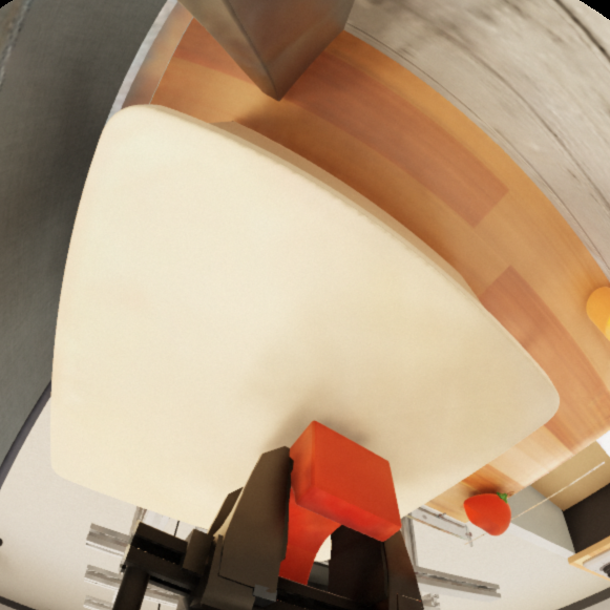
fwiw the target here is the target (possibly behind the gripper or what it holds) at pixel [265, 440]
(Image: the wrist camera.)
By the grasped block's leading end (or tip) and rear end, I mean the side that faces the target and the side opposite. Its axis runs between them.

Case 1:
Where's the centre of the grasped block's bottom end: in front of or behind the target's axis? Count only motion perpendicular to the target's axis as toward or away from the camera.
behind

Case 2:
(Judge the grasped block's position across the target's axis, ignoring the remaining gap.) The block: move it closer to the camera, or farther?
Closer

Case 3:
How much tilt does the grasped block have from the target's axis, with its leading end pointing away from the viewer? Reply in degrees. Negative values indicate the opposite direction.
10

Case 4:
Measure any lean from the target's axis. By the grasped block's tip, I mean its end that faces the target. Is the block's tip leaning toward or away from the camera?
It's leaning away from the camera.
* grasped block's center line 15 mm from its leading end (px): (300, 528)
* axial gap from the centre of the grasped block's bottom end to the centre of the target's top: 0.91 cm
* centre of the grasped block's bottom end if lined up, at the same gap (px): (262, 462)
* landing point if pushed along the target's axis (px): (302, 474)
